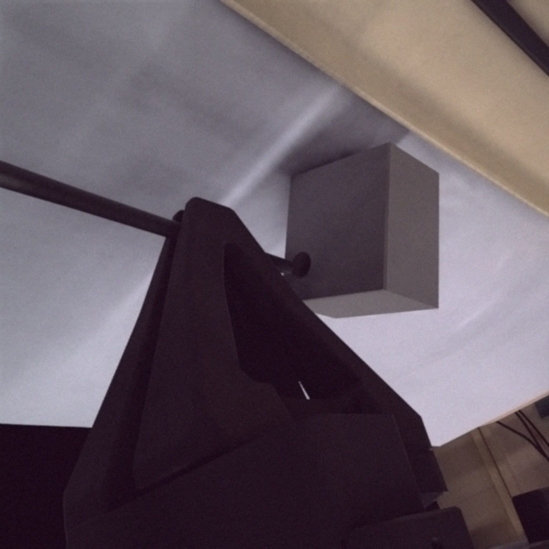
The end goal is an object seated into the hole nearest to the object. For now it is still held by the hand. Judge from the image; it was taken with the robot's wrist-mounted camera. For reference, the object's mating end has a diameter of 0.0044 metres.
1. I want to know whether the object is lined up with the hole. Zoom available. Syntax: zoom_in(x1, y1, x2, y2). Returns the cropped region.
zoom_in(260, 210, 360, 310)
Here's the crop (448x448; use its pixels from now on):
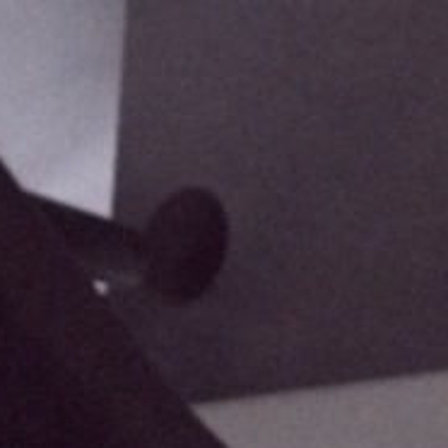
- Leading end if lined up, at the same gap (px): (157, 238)

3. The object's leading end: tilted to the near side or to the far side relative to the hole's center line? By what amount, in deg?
1° to the far side
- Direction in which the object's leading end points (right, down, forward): [0.72, 0.22, 0.66]
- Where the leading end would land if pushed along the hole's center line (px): (159, 268)
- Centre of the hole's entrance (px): (183, 247)

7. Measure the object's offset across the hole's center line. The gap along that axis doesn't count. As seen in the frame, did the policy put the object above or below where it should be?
Below
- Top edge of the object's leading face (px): (144, 229)
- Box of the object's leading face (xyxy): [111, 229, 156, 291]
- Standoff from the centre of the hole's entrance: 2.5 mm

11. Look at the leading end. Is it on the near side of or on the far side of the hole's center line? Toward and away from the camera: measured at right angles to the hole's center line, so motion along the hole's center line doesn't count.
Far side

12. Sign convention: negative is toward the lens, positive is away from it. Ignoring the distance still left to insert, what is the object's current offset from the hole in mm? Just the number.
1.6
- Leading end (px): (133, 260)
